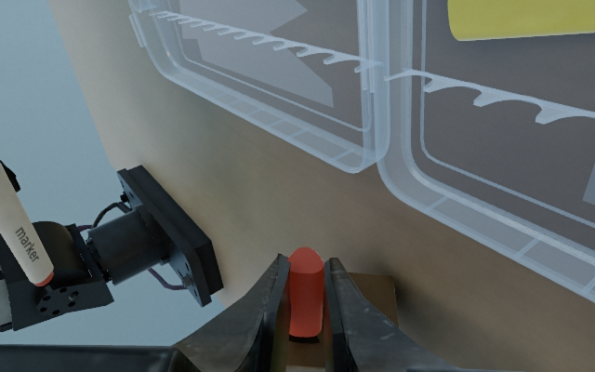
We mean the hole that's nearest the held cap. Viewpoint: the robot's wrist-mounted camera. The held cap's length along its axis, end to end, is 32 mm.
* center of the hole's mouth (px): (303, 322)
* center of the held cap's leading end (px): (303, 323)
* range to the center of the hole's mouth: 17.2 cm
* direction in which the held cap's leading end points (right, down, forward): [0.00, 0.79, 0.61]
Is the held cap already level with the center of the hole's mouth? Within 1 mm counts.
no
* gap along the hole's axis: 6.3 mm
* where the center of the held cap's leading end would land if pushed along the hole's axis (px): (301, 330)
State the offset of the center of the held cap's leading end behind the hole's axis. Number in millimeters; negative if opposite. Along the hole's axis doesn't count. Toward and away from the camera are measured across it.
-3.3
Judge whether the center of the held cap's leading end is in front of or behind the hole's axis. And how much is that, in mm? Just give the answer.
in front, 3.3 mm
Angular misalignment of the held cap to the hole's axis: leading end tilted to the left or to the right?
right
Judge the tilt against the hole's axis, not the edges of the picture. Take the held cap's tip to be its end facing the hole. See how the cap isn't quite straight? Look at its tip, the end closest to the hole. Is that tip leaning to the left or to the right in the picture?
Right
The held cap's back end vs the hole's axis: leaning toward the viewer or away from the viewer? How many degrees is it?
away, 10 degrees
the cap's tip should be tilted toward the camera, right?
no
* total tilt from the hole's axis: 12 degrees
